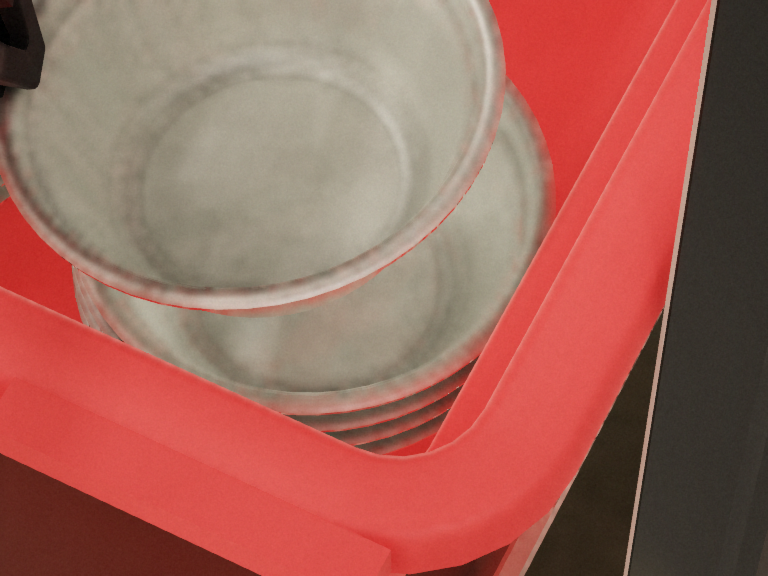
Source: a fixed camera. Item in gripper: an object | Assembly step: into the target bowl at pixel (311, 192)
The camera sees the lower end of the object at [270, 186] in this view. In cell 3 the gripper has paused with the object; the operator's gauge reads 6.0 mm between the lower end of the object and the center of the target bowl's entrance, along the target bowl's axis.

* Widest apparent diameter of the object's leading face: 293 px
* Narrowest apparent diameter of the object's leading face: 243 px
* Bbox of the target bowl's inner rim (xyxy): [87, 8, 534, 390]
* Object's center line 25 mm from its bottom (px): [259, 140]
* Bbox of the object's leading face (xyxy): [126, 65, 415, 313]
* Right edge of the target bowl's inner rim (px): [535, 176]
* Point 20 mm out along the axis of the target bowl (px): [309, 158]
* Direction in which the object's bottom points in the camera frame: [0.09, 0.51, 0.86]
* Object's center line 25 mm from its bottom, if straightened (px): [266, 142]
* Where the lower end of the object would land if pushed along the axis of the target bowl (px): [271, 196]
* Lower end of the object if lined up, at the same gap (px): [311, 182]
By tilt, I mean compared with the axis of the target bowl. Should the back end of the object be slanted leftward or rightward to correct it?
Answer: It should be slanted rightward.
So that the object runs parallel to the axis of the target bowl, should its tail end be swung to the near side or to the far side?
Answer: Near side
